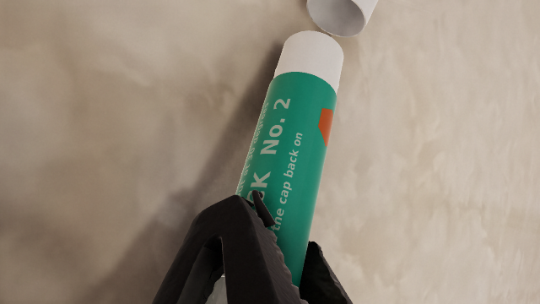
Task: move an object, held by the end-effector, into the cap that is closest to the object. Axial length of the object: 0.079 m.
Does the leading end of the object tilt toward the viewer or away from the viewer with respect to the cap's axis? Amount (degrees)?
Away, 12°

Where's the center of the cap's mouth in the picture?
(335, 15)

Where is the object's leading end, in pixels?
(313, 53)

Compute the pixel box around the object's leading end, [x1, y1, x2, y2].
[283, 30, 343, 74]

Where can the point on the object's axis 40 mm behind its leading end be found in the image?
(282, 171)

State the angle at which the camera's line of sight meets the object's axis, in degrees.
46°

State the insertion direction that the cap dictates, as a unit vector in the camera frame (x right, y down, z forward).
[0.44, -0.84, 0.31]

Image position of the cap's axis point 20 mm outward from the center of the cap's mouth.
(308, 66)

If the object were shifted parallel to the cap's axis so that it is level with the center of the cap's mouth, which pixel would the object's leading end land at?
(334, 13)
